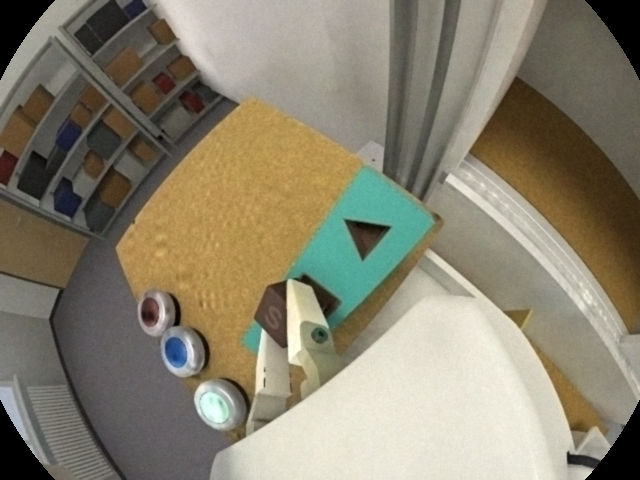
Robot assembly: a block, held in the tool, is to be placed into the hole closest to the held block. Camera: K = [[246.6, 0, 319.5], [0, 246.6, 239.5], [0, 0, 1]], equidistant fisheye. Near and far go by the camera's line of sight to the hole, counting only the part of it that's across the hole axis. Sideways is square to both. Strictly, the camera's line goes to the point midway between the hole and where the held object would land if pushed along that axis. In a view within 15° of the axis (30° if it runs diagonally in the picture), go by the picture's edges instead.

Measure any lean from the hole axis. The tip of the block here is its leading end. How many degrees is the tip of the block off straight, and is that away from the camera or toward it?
6°, away from the camera
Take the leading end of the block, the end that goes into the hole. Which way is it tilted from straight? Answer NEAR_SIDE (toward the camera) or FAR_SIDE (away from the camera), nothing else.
FAR_SIDE
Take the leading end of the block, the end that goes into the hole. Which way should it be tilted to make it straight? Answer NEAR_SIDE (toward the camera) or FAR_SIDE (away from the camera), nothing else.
NEAR_SIDE
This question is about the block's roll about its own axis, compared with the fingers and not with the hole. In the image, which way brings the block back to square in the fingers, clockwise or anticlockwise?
clockwise
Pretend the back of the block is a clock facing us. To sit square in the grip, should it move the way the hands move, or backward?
It should move the way the hands move, 7°.
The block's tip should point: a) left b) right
a
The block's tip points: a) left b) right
b
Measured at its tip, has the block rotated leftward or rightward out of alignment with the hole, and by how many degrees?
Rightward, 19°
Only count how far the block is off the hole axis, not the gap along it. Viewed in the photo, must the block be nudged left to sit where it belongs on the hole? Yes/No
No
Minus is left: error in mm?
-2.6 mm
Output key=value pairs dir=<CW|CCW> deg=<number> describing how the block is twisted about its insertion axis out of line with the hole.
dir=CCW deg=10
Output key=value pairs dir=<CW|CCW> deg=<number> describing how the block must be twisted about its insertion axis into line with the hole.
dir=CW deg=10
